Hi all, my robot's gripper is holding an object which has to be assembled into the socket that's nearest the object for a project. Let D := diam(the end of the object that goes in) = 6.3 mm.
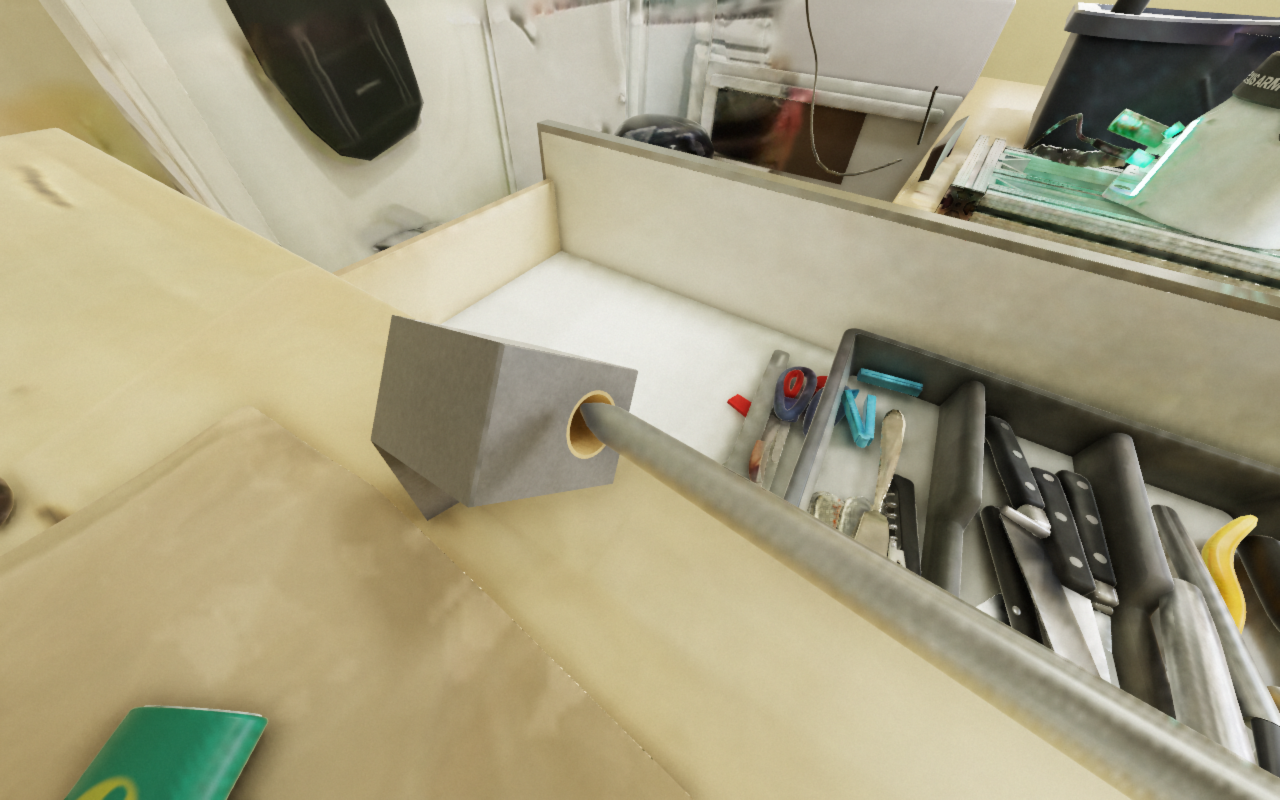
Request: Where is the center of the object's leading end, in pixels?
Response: x=583, y=407
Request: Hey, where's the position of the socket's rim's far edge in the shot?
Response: x=610, y=430
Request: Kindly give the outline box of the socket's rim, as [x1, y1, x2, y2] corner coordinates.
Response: [569, 394, 613, 455]
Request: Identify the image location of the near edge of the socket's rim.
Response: x=572, y=417
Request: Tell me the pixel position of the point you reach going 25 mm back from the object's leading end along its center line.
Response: x=696, y=476
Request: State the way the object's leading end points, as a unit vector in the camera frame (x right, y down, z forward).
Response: [-0.68, -0.35, 0.65]
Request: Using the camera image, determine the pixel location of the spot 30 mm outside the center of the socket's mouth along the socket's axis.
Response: x=734, y=477
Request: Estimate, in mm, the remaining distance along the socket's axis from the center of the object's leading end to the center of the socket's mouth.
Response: 5 mm
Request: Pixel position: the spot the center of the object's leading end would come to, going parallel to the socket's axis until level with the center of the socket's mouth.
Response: x=564, y=401
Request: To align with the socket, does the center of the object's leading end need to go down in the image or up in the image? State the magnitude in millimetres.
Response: Down, 2 mm
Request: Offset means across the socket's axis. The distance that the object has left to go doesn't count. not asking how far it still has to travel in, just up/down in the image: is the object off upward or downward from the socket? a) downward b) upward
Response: b
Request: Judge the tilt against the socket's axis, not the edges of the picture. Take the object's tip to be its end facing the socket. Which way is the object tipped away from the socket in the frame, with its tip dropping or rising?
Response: rising
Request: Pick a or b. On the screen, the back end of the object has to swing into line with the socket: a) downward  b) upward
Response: b
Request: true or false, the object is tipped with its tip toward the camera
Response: false
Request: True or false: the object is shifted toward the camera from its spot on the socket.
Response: True
